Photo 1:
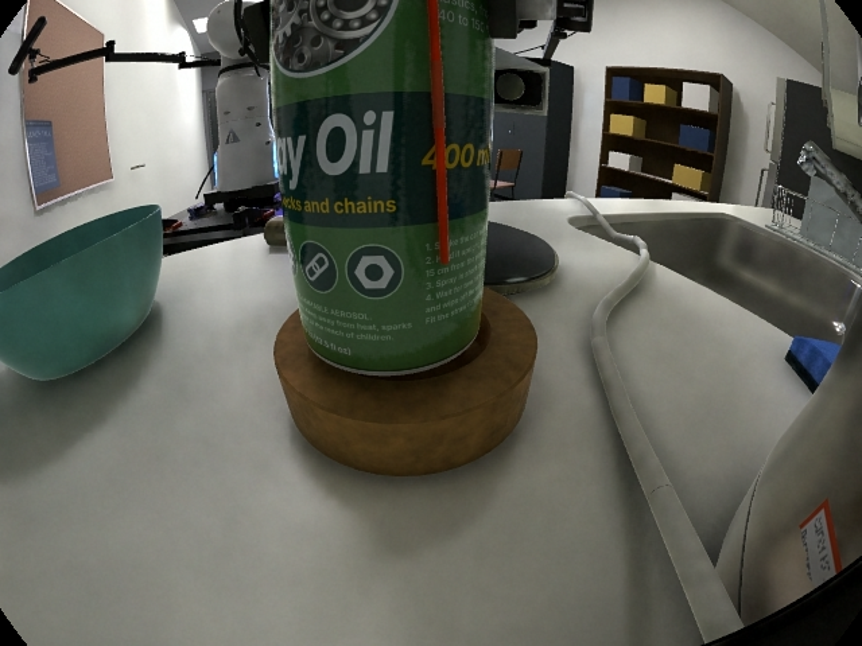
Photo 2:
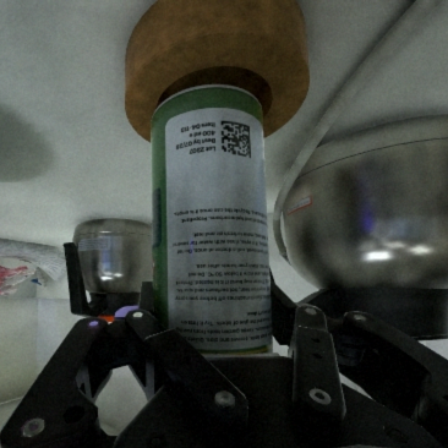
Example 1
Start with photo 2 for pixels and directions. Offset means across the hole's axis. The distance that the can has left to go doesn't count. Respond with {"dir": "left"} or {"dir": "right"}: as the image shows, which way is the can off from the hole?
{"dir": "left"}
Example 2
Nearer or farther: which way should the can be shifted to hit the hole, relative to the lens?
Nearer
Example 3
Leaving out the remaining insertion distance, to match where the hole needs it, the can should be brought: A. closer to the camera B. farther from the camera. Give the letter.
A
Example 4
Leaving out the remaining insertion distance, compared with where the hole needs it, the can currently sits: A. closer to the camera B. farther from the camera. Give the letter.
B
